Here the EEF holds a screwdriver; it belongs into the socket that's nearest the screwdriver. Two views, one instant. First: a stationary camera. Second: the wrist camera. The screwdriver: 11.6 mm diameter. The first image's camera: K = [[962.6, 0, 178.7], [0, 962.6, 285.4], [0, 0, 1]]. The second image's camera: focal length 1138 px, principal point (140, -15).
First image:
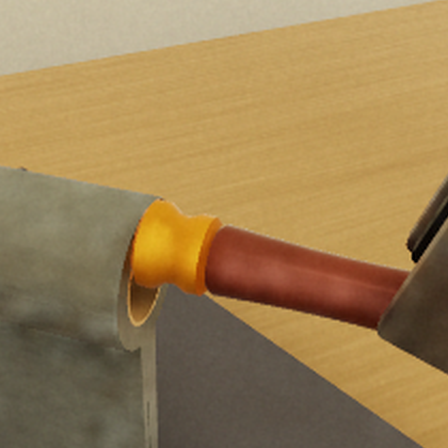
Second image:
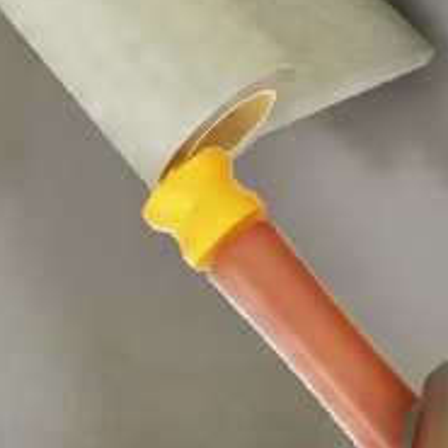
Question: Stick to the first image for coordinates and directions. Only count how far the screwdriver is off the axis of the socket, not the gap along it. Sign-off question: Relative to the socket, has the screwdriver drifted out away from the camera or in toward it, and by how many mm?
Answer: In toward the camera, 8.1 mm

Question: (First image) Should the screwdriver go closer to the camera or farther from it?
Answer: Farther

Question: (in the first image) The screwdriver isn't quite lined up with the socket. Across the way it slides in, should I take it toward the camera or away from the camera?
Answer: away

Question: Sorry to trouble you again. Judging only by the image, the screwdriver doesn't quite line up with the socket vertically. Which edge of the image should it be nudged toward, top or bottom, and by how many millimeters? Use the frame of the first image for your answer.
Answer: Bottom, 4.4 mm

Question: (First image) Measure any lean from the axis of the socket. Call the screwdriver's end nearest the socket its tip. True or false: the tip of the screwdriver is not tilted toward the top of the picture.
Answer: False
